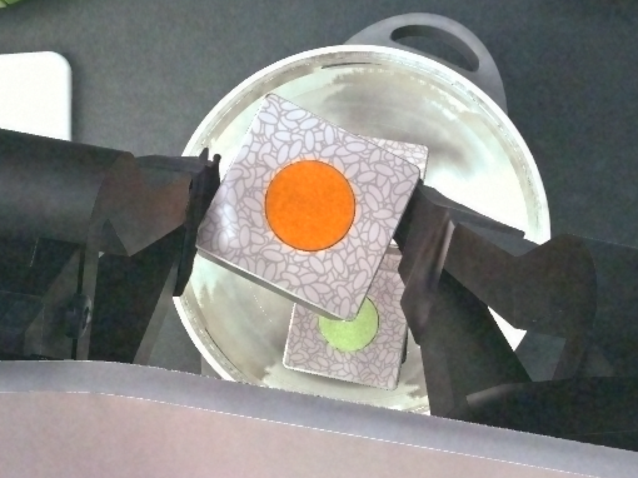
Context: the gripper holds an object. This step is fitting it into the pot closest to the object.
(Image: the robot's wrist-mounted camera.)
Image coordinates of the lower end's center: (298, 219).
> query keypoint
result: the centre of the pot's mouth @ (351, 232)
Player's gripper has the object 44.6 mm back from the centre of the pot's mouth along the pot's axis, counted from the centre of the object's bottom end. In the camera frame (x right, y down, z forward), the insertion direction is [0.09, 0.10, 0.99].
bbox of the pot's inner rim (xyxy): [170, 51, 543, 423]
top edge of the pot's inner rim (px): (351, 50)
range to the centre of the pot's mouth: 20.4 cm
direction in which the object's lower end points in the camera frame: [-0.14, 0.13, 0.98]
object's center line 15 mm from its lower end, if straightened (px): (289, 213)
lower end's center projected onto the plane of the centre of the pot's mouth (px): (315, 231)

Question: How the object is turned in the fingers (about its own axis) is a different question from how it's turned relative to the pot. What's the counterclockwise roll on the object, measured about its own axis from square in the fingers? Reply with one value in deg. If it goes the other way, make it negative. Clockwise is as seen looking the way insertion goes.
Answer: -15

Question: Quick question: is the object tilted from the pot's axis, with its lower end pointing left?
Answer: yes

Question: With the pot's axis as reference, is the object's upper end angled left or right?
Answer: right

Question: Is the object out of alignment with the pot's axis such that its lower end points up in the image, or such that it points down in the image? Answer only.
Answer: down

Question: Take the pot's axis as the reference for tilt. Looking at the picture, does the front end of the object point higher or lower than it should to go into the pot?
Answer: lower

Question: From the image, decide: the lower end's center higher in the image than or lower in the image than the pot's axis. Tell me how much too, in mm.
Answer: 0.5 mm higher
